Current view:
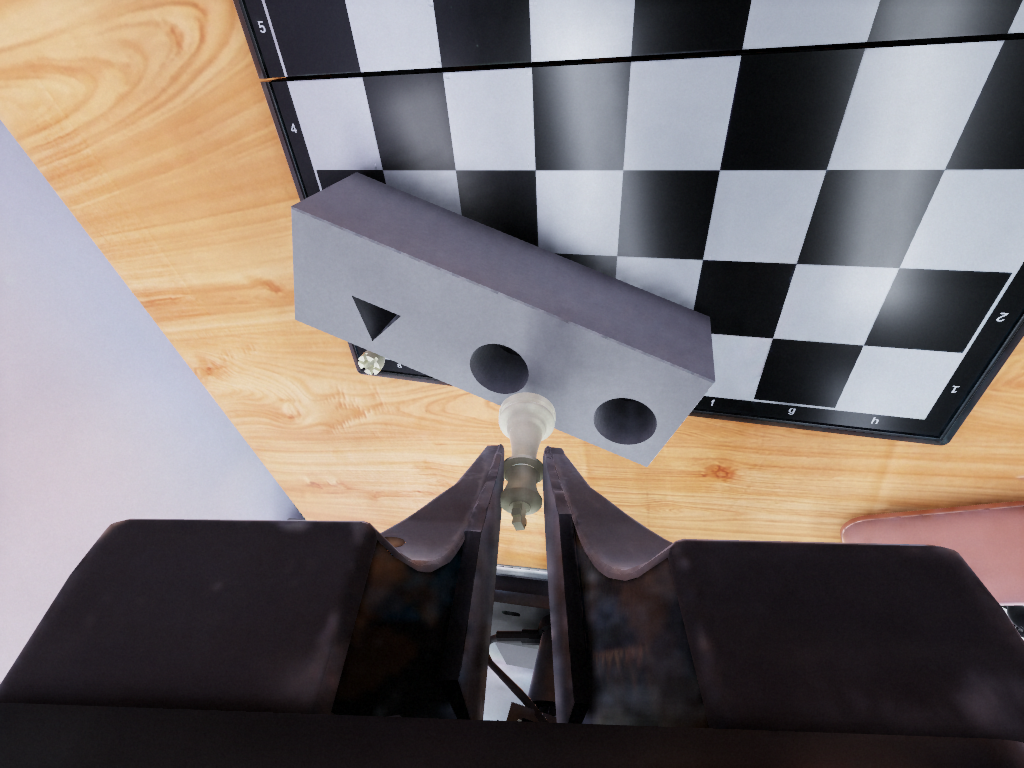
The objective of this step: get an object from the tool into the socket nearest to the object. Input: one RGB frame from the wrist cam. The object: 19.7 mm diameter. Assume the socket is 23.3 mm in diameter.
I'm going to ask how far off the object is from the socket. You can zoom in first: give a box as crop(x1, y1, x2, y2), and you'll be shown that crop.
crop(360, 280, 630, 550)
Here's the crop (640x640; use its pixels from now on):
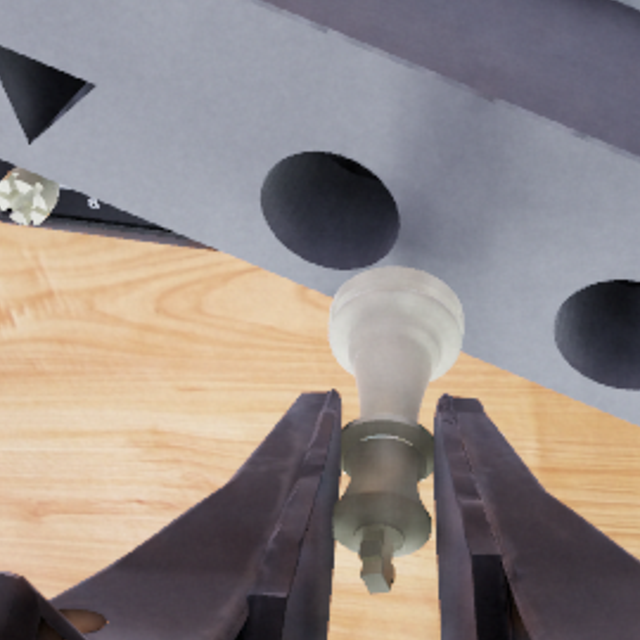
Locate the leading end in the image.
[396, 315]
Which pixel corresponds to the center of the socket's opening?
[329, 212]
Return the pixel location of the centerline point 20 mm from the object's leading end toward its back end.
[388, 417]
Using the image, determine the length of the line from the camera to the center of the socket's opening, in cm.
18.0 cm
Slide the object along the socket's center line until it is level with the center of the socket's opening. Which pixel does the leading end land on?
[423, 244]
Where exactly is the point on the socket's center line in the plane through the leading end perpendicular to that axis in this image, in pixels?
[295, 280]
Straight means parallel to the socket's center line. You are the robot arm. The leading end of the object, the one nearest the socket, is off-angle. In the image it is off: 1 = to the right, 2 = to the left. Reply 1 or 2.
2
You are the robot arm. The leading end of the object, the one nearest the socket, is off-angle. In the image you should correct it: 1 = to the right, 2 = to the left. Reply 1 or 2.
1
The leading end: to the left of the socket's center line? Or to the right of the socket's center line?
right
